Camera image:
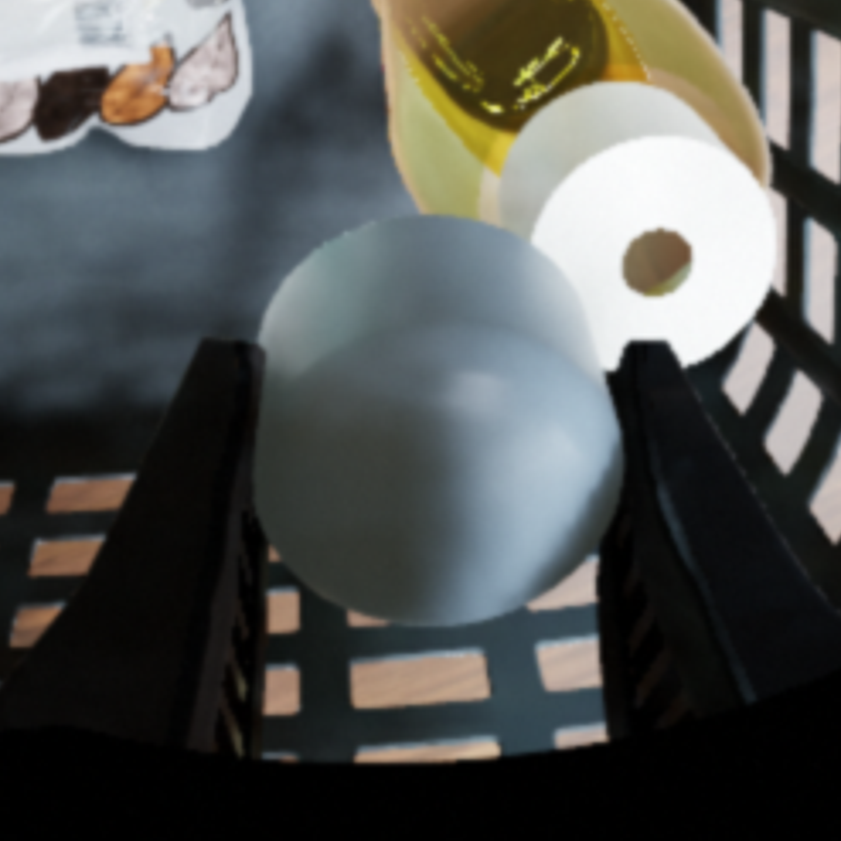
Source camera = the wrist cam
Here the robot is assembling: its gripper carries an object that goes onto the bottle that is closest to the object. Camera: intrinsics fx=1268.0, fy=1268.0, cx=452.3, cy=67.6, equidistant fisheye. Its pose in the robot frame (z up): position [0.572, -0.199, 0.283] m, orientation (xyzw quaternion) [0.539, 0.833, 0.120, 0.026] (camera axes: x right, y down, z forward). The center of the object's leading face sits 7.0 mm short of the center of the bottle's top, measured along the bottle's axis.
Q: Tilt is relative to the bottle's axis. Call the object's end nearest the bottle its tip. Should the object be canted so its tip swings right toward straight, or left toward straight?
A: Left

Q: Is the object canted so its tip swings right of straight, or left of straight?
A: Right

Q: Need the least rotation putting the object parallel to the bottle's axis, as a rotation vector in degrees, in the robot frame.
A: [3, -6, 0]

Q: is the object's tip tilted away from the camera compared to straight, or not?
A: no

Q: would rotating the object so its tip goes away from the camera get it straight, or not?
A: yes

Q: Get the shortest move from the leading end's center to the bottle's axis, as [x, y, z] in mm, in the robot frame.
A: [-17.0, 20.0, 0.0]

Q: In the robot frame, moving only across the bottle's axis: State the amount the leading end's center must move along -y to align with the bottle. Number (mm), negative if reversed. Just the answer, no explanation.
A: -20.0

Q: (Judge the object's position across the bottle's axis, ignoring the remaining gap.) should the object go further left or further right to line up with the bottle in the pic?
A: further right

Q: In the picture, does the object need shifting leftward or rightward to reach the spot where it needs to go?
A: It needs shifting rightward.

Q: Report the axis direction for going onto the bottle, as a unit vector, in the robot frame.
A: [0.00, 0.00, -1.00]

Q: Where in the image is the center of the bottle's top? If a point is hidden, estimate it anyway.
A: [656, 263]

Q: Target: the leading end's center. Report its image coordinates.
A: [425, 362]

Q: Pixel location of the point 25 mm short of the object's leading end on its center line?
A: [443, 521]

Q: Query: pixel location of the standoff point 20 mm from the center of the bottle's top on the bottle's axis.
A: [706, 342]

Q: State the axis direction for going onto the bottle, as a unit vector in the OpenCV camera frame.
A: [-0.08, -0.23, 0.97]

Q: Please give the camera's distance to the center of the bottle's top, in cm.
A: 13.7 cm

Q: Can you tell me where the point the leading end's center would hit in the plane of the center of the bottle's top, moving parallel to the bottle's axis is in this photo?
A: [420, 333]
